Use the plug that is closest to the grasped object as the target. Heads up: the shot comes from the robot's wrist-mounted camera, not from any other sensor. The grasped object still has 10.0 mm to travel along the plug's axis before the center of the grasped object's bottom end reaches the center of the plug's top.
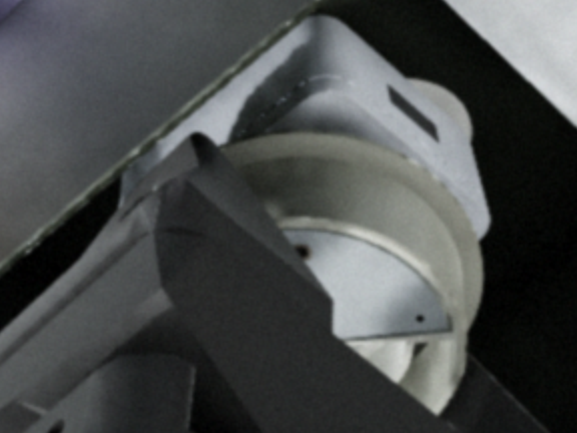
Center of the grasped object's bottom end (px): (306, 274)
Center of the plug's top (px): (301, 244)
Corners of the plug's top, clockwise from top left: (98, 263), (329, 76), (506, 225), (278, 378)
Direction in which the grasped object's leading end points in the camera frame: [0.07, -0.57, 0.82]
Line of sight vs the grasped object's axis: 39°
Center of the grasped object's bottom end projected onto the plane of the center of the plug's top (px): (302, 232)
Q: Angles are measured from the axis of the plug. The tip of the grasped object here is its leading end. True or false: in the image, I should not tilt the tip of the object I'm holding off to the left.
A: False
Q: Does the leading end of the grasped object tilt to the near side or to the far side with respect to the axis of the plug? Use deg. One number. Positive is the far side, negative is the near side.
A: 7
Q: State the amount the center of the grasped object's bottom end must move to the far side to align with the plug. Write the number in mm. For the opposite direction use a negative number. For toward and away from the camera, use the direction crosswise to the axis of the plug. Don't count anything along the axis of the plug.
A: 3
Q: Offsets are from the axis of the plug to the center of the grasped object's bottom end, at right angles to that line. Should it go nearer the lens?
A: No
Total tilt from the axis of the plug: 8°
